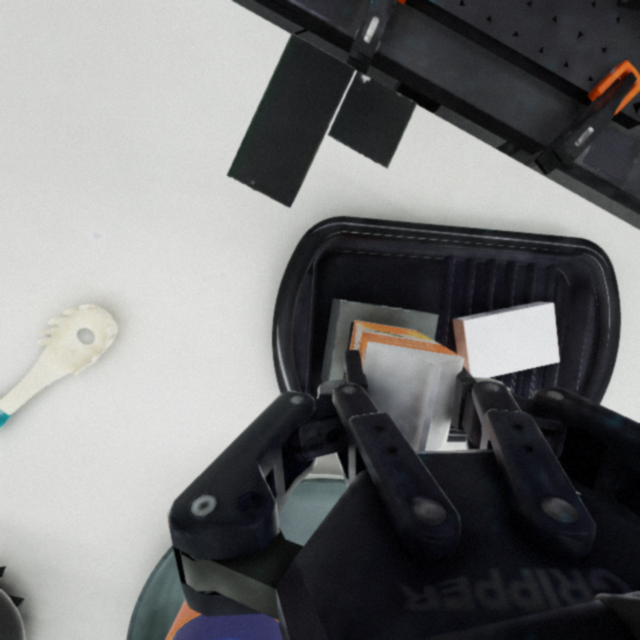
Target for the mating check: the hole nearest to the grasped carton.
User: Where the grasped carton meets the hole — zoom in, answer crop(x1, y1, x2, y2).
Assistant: crop(320, 240, 590, 510)
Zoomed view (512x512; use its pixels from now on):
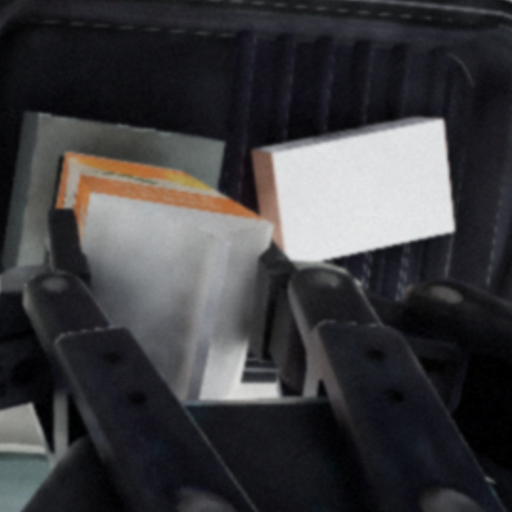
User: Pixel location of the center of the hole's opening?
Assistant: (108,217)
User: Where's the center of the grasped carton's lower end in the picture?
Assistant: (114,215)
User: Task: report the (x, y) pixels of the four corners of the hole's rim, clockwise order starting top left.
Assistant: (59,155), (173,171), (154,278), (42,265)
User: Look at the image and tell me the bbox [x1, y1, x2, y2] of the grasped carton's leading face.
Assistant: [46, 151, 183, 278]
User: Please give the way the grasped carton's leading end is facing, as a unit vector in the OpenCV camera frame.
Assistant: [0.03, -0.11, 0.99]
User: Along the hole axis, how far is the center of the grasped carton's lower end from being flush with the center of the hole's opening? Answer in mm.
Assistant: 8.3 mm
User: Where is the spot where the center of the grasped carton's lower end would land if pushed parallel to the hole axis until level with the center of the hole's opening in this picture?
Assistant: (107,211)
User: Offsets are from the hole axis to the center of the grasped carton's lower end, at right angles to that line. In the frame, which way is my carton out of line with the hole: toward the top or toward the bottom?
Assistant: top
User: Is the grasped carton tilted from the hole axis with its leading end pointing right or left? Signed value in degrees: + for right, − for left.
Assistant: 8
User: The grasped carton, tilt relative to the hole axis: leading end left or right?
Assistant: right
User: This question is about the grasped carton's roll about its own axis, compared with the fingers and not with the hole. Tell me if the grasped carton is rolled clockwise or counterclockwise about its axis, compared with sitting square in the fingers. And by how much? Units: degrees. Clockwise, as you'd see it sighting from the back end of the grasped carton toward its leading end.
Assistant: clockwise, 11 degrees
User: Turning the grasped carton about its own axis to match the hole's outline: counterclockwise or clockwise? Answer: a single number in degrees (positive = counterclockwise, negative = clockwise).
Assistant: 1
